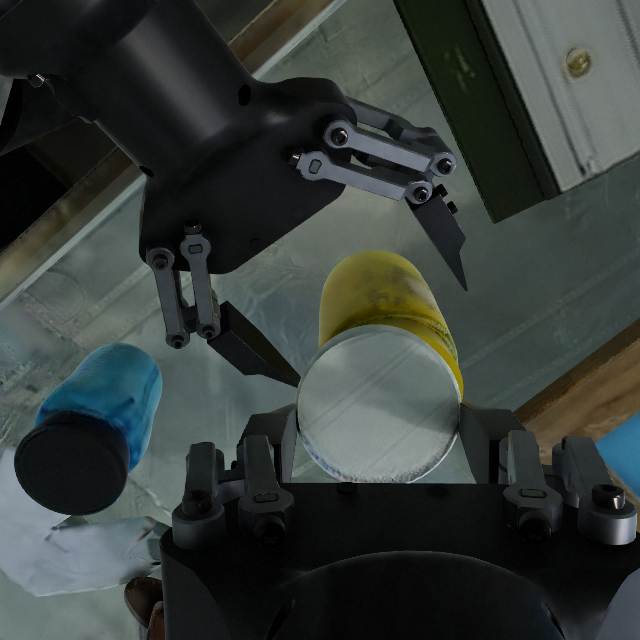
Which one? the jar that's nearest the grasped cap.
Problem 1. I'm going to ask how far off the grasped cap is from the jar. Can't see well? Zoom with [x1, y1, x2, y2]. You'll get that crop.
[220, 180, 520, 480]
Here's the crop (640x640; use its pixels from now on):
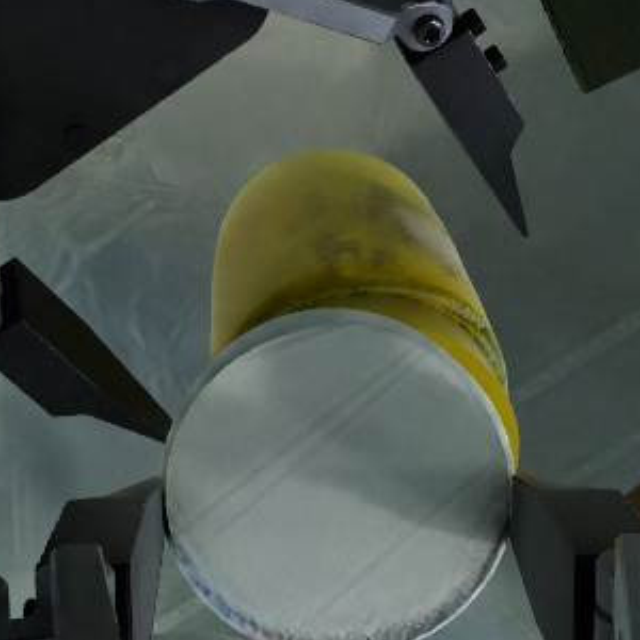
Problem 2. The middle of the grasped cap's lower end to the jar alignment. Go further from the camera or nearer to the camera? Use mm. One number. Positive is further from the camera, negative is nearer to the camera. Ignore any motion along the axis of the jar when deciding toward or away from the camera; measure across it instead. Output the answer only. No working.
+3.5
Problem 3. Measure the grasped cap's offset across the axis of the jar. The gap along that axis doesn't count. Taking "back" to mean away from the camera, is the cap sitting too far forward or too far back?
too far forward
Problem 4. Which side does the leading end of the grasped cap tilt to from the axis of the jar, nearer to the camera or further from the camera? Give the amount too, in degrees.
further, 13°
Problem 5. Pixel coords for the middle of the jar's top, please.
[370, 457]
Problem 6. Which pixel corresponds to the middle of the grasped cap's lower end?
[332, 466]
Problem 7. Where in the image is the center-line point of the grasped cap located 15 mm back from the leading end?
[335, 494]
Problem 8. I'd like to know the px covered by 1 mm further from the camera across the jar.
4.8
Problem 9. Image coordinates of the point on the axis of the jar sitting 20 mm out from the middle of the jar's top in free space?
[382, 517]
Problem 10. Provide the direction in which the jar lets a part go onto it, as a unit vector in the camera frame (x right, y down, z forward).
[0.01, -0.40, 0.92]
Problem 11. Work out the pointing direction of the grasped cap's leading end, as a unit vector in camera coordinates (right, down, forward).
[0.05, -0.18, 0.98]
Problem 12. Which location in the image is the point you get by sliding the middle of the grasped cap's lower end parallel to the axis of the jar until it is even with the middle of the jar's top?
[329, 446]
